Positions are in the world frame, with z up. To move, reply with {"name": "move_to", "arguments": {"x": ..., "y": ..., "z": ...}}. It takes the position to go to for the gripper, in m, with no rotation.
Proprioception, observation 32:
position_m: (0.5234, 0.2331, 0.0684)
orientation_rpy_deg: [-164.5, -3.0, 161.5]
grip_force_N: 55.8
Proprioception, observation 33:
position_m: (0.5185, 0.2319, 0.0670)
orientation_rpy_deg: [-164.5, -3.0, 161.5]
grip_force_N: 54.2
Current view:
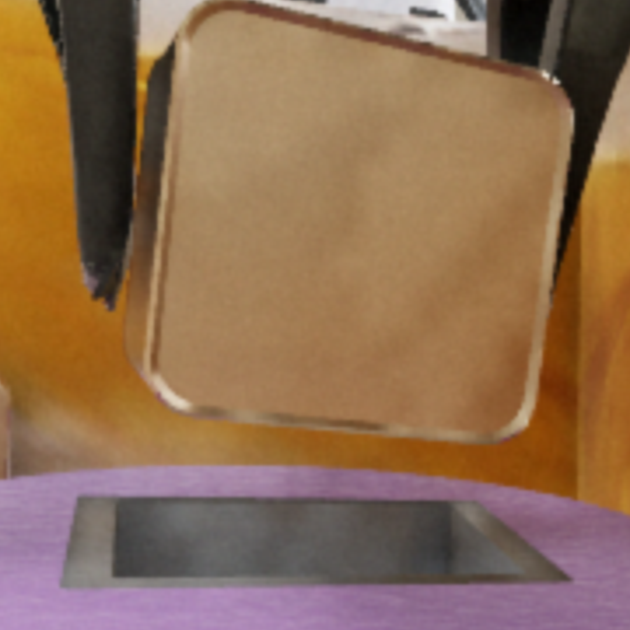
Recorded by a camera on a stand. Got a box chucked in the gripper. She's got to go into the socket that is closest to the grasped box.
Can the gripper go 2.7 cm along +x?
{"name": "move_to", "arguments": {"x": 0.5455, "y": 0.2319, "z": 0.0670}}
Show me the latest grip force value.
54.2 N
